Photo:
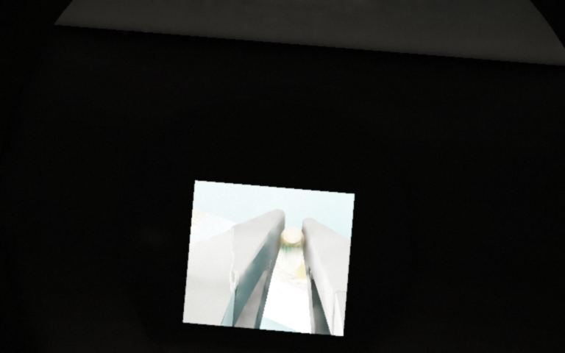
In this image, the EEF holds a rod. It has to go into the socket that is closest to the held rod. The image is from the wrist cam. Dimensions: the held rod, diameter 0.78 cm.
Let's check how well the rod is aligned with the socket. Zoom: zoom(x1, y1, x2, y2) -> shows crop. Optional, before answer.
zoom(250, 210, 350, 310)
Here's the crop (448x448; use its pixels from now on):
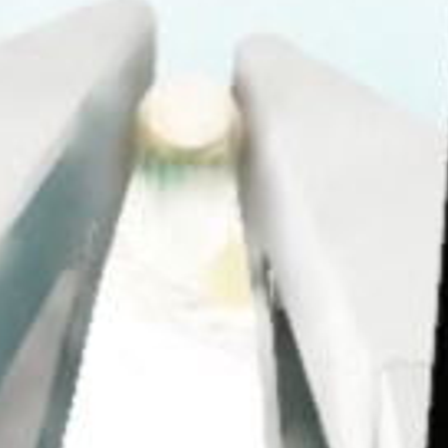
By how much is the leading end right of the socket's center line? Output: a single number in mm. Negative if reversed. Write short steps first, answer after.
Leading end at (176, 241), socket at (242, 263)
Gap along the axis ≈ 3.6 mm
Pushed straight in, it lands at (183, 261)
Its miss has a component of 54.3 px left
Scale that way ≈ 12.27 px/mm
Offset = 54.3 / 12.27 = 4.4 mm
Answer: -4.4
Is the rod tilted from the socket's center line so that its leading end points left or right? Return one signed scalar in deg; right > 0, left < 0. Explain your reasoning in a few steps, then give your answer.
Leading end at (176, 241)
20 mm back along its center line: (187, 136)
If it were straight, that would be at (133, 120)
The difference has a component of 45.9 px right
At about 13.46 px/mm, that's 45.9 / 13.46 = 3.4 mm
Its upper end leans asin(3.4 / 20) = 10° that way, so its leading end points left
Answer: -10
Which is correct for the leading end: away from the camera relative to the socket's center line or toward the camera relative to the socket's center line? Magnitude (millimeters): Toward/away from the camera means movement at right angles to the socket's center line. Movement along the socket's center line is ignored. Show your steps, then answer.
Leading end at (176, 241), socket at (242, 263)
Gap along the axis ≈ 3.6 mm
Pushed straight in, it lands at (183, 261)
Its miss has a component of 21.2 px away from the camera
Scale that way ≈ 11.0 px/mm
Offset = 21.2 / 11.0 = 1.9 mm
Answer: Away, 1.9 mm
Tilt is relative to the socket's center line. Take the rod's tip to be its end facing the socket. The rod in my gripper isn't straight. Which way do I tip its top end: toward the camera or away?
Away from the camera.
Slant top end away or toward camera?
away
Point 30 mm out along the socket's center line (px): (182, 79)
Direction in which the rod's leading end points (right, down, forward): [-0.03, 0.52, 0.86]
